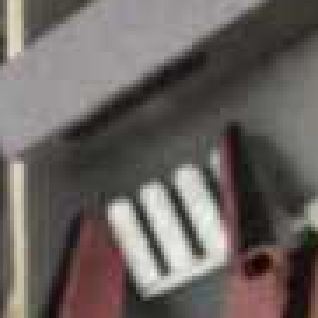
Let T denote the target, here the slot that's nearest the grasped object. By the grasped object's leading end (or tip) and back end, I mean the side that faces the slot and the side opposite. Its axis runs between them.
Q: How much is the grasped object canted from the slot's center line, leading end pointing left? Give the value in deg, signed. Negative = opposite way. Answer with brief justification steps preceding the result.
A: Leading end at [166, 178]
30 mm back along its center line: [204, 266]
If it were straight, that would be at [203, 266]
The difference has a component of 0.8 px right
At about 3.27 px/mm, that's 0.8 / 3.27 = 0.2 mm
Its back end leans asin(0.2 / 30) = 0° that way
=> 0
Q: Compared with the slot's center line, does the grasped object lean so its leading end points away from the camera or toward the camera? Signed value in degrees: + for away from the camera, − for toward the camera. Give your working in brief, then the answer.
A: If it were straight, the grasped object would be seen about 75° from end-on
It's seen about 79° from end-on
Its back end leans 79 - 75 = 4° away from the camera, so its leading end points toward the camera
=> -4
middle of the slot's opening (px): [133, 100]
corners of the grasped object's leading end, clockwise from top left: [102, 208], [226, 144], [233, 146], [113, 208]
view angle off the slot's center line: 67°
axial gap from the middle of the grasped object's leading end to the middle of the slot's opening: 20.0 mm
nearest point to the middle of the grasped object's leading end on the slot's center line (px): [159, 161]
